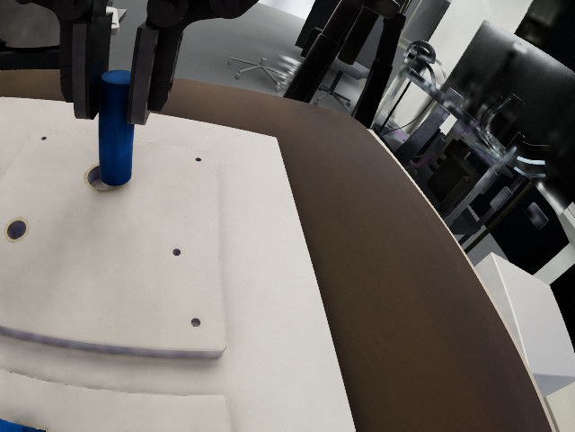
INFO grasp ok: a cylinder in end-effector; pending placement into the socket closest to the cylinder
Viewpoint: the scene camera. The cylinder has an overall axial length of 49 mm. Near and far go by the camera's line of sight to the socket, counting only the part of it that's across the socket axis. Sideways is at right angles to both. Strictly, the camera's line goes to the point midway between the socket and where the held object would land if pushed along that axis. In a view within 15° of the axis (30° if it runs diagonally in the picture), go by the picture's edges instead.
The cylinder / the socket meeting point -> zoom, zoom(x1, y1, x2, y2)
zoom(40, 70, 210, 240)
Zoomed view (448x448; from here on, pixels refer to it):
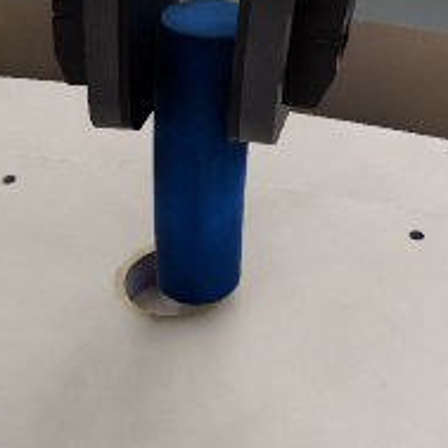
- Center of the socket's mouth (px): [172, 279]
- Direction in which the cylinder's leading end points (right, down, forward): [-0.36, 0.67, 0.65]
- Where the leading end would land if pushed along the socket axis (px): [198, 280]
